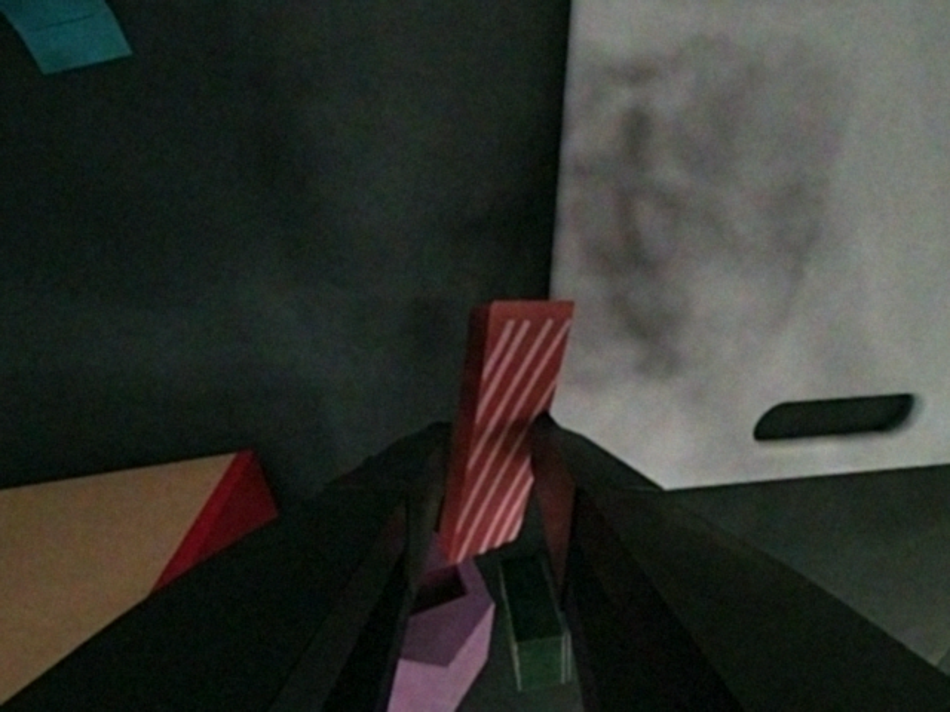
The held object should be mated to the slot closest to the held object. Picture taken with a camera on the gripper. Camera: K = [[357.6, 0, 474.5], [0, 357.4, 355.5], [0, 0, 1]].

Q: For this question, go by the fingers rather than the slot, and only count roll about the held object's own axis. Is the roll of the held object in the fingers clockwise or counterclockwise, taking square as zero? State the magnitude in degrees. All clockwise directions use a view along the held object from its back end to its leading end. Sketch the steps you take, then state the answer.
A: Across its leading end, its midline runs from [442, 555] to [508, 528]
Square in the fingers, that would run from [439, 535] to [515, 546]
So it's rolled about 33° counterclockwise
Answer: 33° counterclockwise
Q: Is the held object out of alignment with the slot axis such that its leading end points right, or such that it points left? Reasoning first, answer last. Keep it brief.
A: Leading end at [477, 541]
50 mm back along its center line: [504, 406]
If it were straight, that would be at [491, 403]
The difference has a component of 12.9 px right
At about 3.81 px/mm, that's 12.9 / 3.81 = 3.4 mm
Its back end leans asin(3.4 / 50) = 4° that way, so its leading end points left
Answer: left
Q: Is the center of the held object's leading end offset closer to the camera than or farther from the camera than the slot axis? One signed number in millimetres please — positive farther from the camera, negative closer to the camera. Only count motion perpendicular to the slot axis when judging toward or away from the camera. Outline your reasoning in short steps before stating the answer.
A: Leading end at [477, 541], slot at [424, 592]
Gap along the axis ≈ 32.6 mm
Pushed straight in, it lands at [470, 608]
Its miss has a component of 14.4 px closer to the camera
Scale that way ≈ 2.85 px/mm
Offset = 14.4 / 2.85 = 5.1 mm
Answer: -5.1
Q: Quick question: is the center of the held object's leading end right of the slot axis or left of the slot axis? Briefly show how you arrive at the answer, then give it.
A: Leading end at [477, 541], slot at [424, 592]
Gap along the axis ≈ 32.6 mm
Pushed straight in, it lands at [470, 608]
Its miss has a component of 46.6 px right
Scale that way ≈ 2.81 px/mm
Offset = 46.6 / 2.81 = 16.6 mm
Answer: right
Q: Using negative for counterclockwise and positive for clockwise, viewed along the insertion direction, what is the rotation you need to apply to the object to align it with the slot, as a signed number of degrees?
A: +6°
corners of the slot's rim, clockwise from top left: [383, 589], [454, 565], [466, 594], [389, 623]
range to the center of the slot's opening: 15.6 cm
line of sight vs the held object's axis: 40°
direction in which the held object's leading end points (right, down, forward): [-0.14, 0.91, 0.40]
